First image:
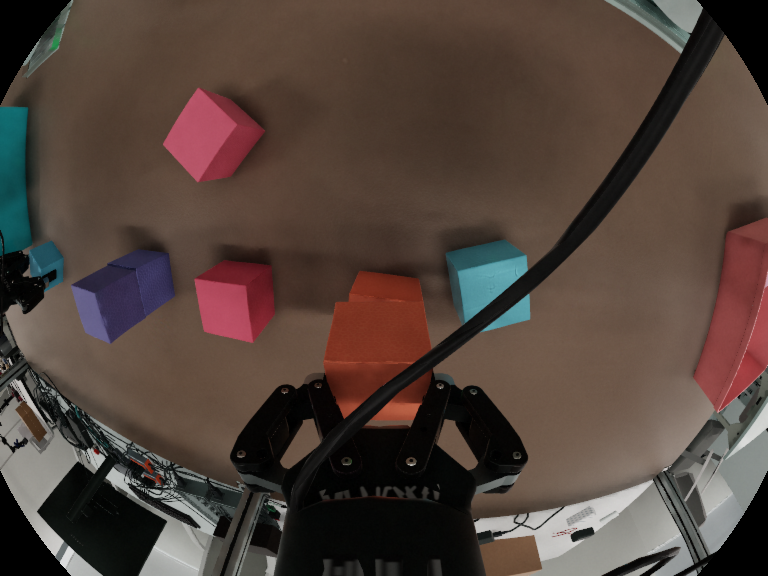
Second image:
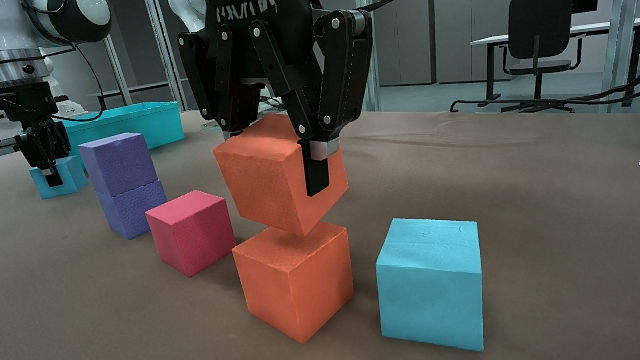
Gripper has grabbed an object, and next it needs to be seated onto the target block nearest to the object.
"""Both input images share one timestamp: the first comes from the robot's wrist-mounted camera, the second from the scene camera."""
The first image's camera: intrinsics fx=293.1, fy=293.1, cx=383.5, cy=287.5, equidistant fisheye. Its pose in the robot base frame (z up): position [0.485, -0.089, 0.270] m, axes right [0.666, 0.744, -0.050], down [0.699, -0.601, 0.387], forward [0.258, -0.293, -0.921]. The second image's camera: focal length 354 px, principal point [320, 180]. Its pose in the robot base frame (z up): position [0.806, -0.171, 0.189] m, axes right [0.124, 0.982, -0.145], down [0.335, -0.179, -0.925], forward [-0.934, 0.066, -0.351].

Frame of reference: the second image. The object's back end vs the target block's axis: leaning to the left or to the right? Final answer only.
left
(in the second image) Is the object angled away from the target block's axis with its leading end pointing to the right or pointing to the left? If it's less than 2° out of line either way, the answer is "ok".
right
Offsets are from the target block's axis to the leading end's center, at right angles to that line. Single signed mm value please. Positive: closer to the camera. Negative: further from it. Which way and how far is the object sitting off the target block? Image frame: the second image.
-10.0
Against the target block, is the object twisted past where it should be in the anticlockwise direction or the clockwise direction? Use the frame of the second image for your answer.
anticlockwise
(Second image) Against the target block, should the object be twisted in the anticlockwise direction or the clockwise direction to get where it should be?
clockwise
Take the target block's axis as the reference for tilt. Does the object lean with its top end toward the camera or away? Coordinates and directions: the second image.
toward
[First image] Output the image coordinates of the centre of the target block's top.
[382, 332]
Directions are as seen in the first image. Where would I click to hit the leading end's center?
[379, 333]
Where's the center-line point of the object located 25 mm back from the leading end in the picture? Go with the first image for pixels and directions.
[379, 357]
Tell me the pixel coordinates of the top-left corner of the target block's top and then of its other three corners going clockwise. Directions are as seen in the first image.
[349, 293], [424, 303], [411, 366], [345, 357]
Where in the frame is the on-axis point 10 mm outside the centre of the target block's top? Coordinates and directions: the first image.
[381, 339]
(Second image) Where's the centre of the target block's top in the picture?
[289, 237]
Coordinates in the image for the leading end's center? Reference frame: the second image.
[294, 203]
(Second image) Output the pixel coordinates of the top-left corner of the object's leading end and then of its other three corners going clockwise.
[238, 218], [286, 176], [349, 188], [305, 238]
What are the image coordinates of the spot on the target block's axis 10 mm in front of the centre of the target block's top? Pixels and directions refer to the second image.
[287, 225]
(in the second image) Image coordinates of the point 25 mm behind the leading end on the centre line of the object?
[286, 174]
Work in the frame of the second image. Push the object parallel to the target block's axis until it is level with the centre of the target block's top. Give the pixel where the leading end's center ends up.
[299, 229]
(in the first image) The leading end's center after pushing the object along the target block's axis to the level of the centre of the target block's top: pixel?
[381, 318]
